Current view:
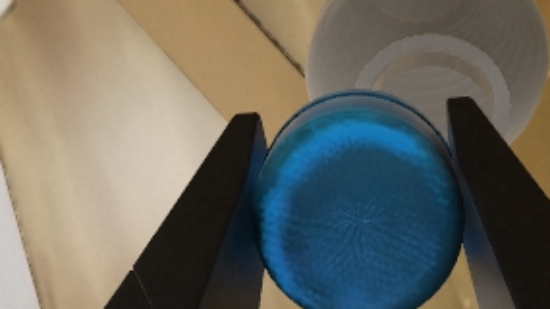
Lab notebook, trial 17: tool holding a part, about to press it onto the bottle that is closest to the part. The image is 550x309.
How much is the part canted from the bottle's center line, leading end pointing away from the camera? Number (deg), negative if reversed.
9.3

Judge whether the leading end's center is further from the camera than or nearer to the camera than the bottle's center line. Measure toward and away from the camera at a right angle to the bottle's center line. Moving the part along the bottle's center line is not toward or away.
Nearer

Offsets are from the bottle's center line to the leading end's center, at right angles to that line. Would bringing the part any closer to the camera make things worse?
Yes

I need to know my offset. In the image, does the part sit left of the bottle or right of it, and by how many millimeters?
Left of it, 14 mm
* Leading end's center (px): (359, 187)
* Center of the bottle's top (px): (431, 128)
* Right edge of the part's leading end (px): (459, 181)
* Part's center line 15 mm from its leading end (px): (358, 217)
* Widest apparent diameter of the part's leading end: 200 px
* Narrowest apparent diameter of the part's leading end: 193 px
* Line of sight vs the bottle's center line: 21.9 deg
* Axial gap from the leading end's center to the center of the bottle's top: 33 mm
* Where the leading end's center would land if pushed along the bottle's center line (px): (361, 114)
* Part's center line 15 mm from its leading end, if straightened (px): (358, 234)
